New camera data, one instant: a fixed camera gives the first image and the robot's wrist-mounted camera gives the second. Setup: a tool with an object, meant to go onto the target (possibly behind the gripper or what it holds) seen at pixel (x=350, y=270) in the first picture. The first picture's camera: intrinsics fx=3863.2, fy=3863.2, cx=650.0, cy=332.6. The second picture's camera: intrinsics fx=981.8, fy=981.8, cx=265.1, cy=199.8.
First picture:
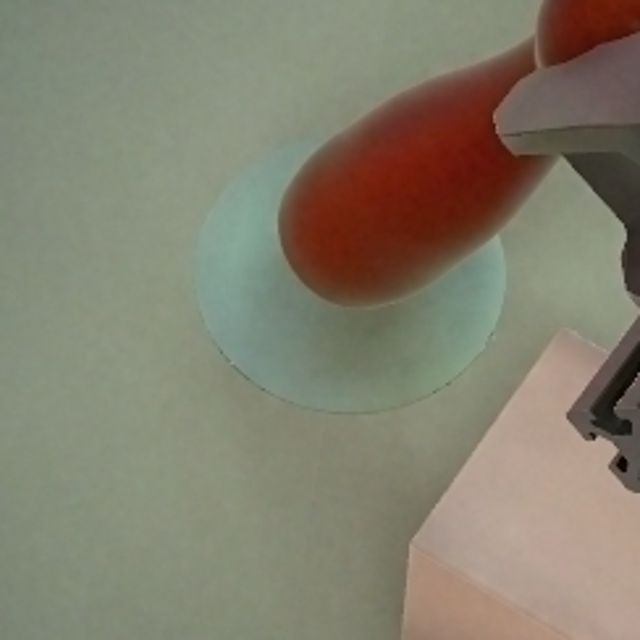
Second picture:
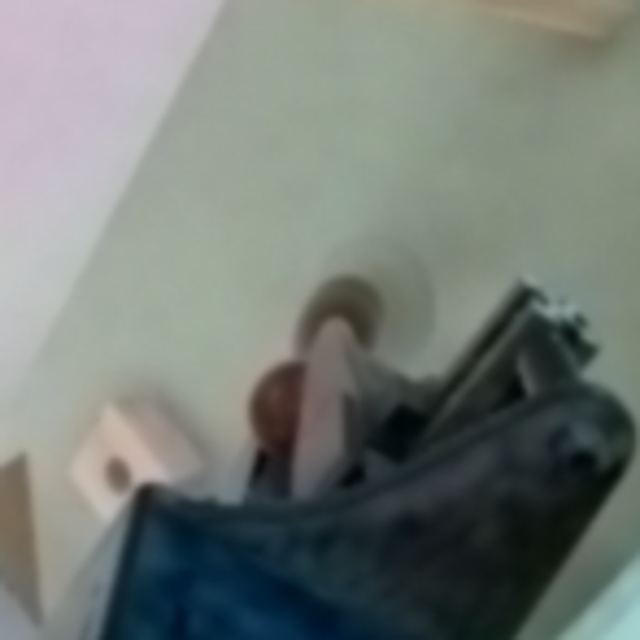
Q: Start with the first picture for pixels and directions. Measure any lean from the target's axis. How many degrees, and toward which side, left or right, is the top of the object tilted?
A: 24 degrees, right
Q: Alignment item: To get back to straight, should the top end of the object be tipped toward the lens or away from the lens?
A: The top end should be tipped 6° away from the lens.
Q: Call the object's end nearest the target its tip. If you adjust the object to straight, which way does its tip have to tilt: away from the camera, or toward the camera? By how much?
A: Toward the camera, 6 degrees
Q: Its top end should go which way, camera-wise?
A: Away from the camera.
